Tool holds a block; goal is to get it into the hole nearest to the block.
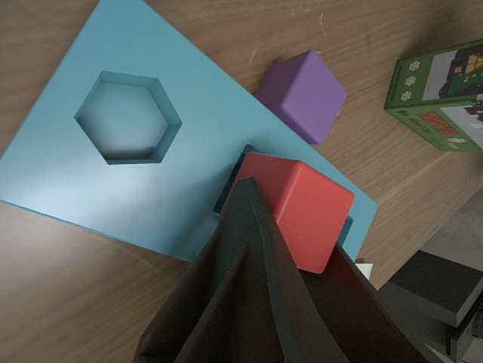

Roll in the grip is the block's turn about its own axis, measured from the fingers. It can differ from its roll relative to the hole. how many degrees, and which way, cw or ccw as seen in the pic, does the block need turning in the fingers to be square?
2.0° cw

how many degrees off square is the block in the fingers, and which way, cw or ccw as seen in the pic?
2.0° ccw

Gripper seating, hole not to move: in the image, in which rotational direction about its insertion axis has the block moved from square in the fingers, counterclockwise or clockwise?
Counterclockwise

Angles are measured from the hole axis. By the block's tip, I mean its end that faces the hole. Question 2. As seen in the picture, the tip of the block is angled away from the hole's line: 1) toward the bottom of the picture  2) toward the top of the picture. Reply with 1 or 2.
2

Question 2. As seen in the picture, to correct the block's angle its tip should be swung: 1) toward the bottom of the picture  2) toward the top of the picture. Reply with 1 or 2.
1

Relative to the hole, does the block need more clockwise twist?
Yes.

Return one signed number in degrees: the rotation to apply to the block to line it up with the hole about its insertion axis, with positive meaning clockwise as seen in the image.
5.1

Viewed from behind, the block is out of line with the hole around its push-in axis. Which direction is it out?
Counterclockwise

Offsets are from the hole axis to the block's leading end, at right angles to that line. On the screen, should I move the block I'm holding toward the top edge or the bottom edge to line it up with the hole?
top
